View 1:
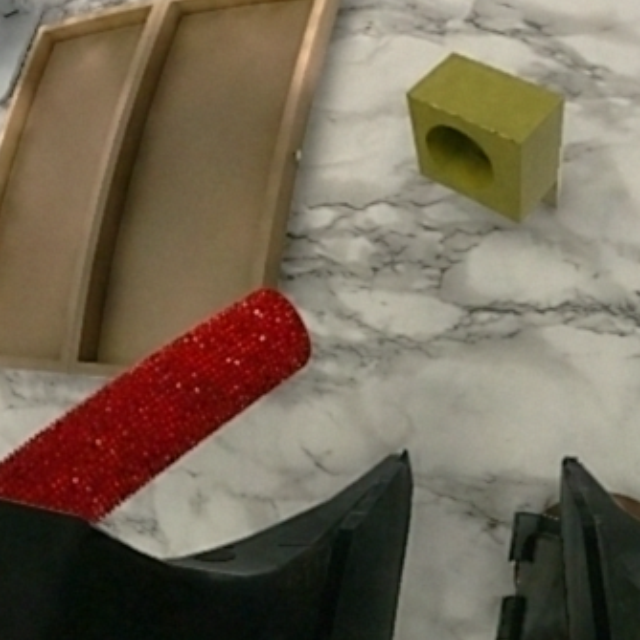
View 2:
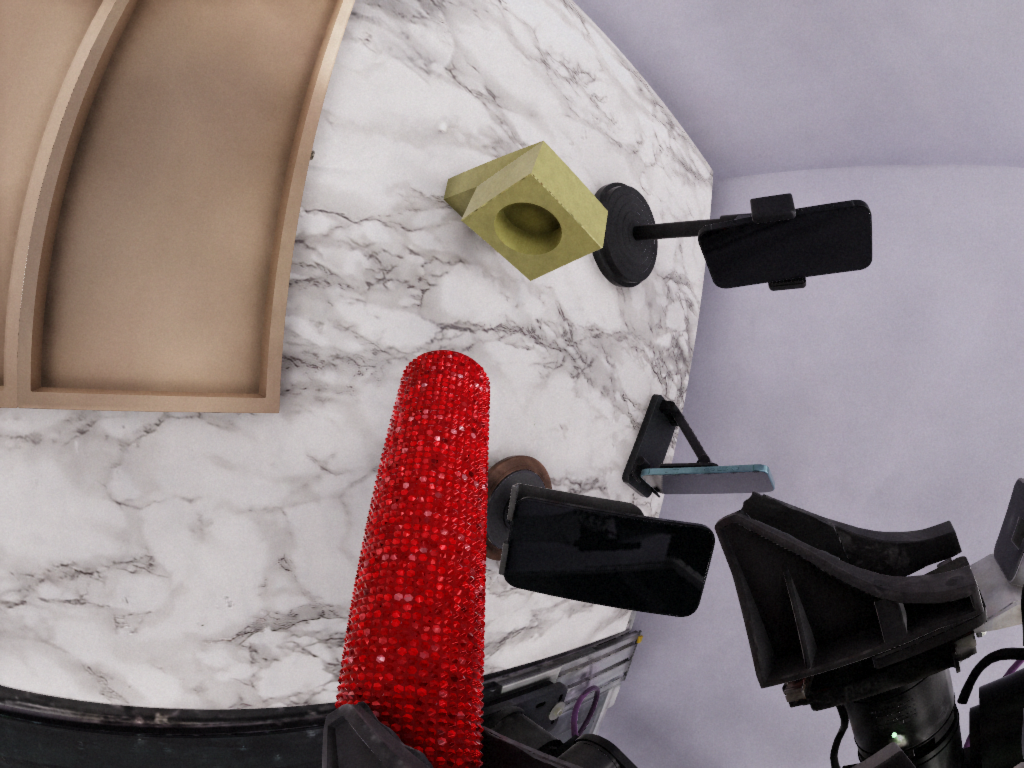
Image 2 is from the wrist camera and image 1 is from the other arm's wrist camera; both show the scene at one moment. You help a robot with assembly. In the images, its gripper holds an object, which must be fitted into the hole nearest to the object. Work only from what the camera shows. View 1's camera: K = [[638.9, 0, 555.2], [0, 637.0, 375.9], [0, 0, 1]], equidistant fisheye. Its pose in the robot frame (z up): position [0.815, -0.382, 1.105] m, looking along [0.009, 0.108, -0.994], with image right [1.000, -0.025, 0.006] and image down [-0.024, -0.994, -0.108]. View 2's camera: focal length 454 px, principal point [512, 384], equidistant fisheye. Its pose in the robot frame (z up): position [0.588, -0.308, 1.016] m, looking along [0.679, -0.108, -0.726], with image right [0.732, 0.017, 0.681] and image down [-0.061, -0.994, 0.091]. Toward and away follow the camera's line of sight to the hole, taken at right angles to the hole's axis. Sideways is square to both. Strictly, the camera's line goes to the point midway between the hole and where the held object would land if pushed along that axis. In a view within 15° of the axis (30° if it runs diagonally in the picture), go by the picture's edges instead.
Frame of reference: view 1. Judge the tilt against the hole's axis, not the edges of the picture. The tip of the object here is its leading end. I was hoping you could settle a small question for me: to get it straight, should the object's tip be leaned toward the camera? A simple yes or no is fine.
Yes

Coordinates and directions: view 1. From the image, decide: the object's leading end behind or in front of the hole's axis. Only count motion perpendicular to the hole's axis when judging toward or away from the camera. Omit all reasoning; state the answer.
behind

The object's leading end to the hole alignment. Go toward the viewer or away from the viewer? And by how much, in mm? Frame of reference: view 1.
11.6 mm toward
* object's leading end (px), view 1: [284, 325]
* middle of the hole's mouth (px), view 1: [459, 158]
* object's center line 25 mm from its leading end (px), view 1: [240, 354]
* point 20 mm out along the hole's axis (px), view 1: [433, 185]
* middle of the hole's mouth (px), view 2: [527, 229]
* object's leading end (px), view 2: [446, 382]
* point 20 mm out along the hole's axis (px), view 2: [520, 252]
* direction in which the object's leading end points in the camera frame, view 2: [-0.01, -0.66, 0.75]
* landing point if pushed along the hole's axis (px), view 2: [505, 218]
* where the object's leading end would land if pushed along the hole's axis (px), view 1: [437, 154]
